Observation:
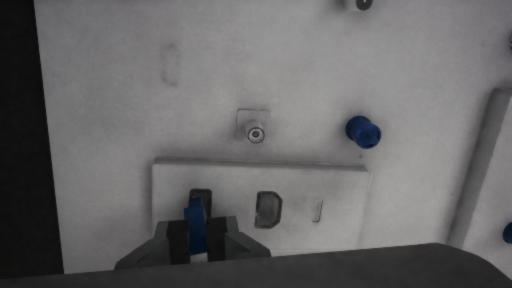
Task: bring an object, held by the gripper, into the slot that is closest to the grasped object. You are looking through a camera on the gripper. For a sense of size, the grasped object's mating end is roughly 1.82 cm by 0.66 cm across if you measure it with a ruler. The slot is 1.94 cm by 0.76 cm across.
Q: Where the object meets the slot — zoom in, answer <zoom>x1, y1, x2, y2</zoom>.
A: <zoom>150, 160, 250, 260</zoom>
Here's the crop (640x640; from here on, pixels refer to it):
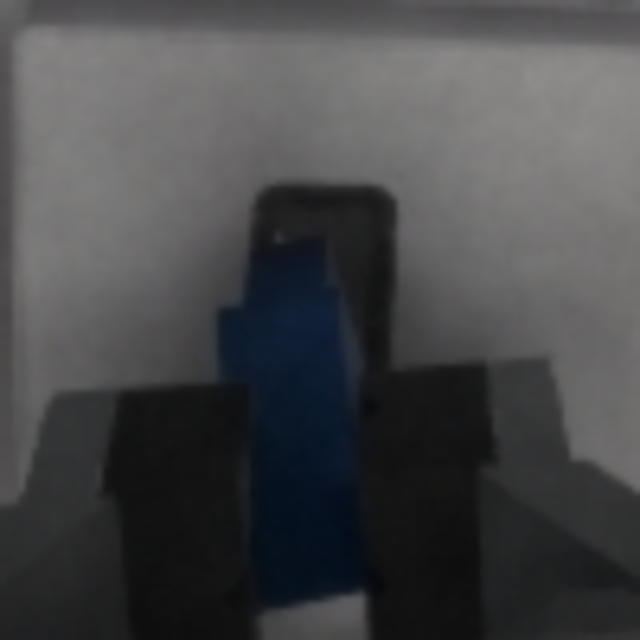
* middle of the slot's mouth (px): [320, 313]
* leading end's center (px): [313, 329]
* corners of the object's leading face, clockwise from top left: [246, 249], [326, 231], [377, 406], [301, 423]
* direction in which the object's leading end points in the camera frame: [-0.13, -0.42, 0.90]
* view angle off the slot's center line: 30°
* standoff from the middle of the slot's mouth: 2.4 mm
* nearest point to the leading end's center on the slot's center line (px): [319, 327]
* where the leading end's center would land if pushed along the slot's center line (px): [314, 315]
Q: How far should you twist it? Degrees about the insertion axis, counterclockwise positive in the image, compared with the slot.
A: -15
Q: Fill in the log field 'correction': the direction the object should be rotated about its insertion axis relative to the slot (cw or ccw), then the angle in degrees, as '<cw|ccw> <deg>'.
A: cw 15
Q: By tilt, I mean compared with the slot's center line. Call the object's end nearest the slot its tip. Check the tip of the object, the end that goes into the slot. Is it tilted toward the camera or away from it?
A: Toward the camera
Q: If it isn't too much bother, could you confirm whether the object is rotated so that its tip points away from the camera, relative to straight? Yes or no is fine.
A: No
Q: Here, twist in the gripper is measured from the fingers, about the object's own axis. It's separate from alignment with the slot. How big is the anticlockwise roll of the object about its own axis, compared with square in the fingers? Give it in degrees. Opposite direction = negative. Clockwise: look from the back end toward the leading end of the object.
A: +10
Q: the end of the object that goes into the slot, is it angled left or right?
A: left
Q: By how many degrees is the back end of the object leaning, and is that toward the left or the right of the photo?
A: 2°, toward the right.
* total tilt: 6°
